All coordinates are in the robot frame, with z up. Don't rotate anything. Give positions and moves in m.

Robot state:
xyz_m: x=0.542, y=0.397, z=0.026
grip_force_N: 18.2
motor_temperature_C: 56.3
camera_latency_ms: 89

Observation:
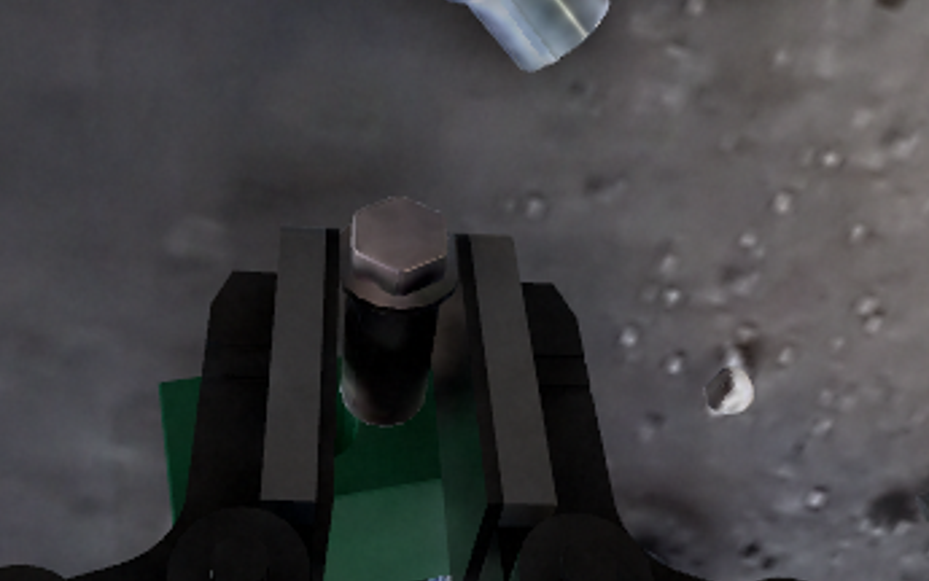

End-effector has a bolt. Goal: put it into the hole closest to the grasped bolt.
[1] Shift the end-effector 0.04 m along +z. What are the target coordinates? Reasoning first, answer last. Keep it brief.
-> Now at x=0.542, y=0.397, z=0.026
Move by x=0.000, y=0.000, z=0.040
x: 0.542 + 0.000 = 0.542
y: 0.397 + 0.000 = 0.397
z: 0.026 + 0.040 = 0.066
Final answer: x=0.542, y=0.397, z=0.066
